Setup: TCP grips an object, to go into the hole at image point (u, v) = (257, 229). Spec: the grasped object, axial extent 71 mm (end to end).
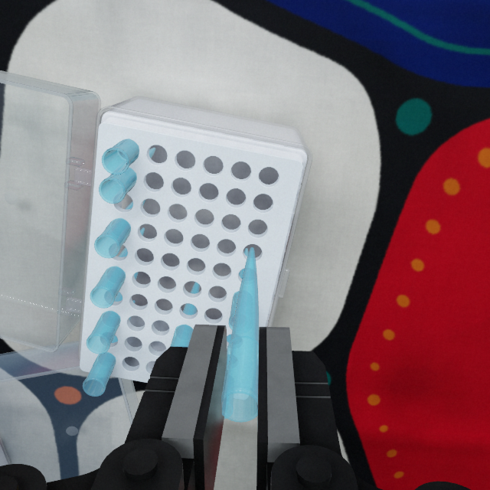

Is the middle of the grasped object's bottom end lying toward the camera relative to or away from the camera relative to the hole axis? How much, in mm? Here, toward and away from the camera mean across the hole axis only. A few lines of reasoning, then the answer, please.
Leading end at (252, 249), hole at (257, 229)
Gap along the axis ≈ 29.4 mm
Pushed straight in, it lands at (253, 219)
Its miss has a component of 8.9 px toward the camera
Scale that way ≈ 2.42 px/mm
Offset = 8.9 / 2.42 = 3.7 mm
So: Toward, 3.7 mm

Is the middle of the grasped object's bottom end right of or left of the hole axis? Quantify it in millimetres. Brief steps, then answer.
Leading end at (252, 249), hole at (257, 229)
Gap along the axis ≈ 29.4 mm
Pushed straight in, it lands at (253, 219)
Its miss has a component of 4.2 px left
Scale that way ≈ 2.57 px/mm
Offset = 4.2 / 2.57 = 1.6 mm
So: Left, 1.6 mm

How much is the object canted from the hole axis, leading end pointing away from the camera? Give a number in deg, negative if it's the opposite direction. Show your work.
Leading end at (252, 249)
50 mm back along its center line: (244, 344)
If it were straight, that would be at (246, 328)
The difference has a component of 16.9 px away from the camera
At about 3.47 px/mm, that's 16.9 / 3.47 = 4.9 mm
Its back end leans asin(4.9 / 50) = 6° that way, so its leading end points toward the camera
So: -6

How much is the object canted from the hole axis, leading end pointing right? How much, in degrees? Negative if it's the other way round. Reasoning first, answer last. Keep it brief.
Leading end at (252, 249)
50 mm back along its center line: (244, 344)
If it were straight, that would be at (246, 328)
The difference has a component of 1.5 px left
At about 4.05 px/mm, that's 1.5 / 4.05 = 0.4 mm
Its back end leans asin(0.4 / 50) = 0° that way
So: 0
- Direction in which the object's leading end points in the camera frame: [0.05, -0.47, 0.88]
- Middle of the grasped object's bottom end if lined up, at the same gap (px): (256, 259)
